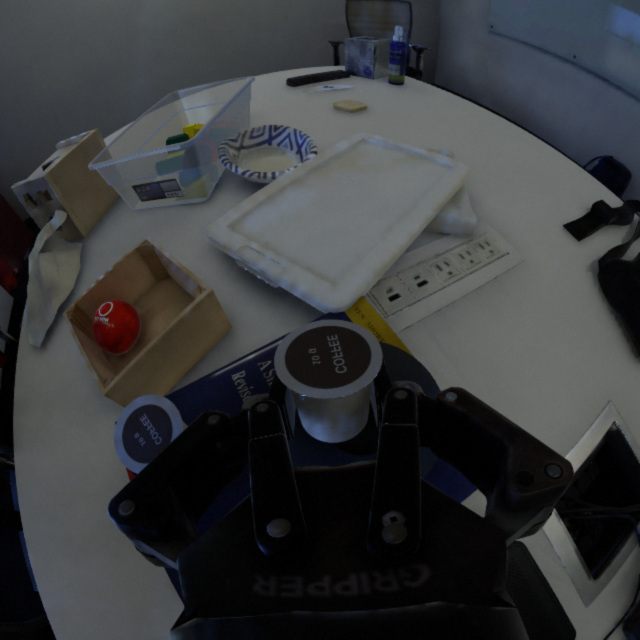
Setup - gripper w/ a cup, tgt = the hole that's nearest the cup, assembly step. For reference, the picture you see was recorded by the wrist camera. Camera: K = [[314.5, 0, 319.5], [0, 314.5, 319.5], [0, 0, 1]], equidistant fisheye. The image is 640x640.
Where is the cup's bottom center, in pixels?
(334, 413)
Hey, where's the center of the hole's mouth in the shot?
(361, 416)
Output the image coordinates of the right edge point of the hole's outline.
(400, 414)
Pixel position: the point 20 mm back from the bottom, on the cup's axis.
(331, 391)
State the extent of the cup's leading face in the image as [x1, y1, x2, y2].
[300, 387, 368, 443]
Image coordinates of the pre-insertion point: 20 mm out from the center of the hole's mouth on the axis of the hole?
(364, 406)
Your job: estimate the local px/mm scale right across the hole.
1.8
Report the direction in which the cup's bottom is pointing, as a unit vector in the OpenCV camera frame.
[0.09, 0.77, 0.63]
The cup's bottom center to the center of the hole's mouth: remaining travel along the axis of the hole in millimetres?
7 mm
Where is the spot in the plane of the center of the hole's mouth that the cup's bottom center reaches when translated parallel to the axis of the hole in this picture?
(334, 416)
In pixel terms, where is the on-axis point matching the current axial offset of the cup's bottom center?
(362, 413)
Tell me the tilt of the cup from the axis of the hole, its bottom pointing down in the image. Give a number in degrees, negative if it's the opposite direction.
+19
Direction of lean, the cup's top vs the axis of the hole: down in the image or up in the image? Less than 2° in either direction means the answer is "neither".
Up
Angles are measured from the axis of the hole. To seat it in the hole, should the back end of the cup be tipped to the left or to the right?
right
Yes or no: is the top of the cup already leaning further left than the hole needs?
yes
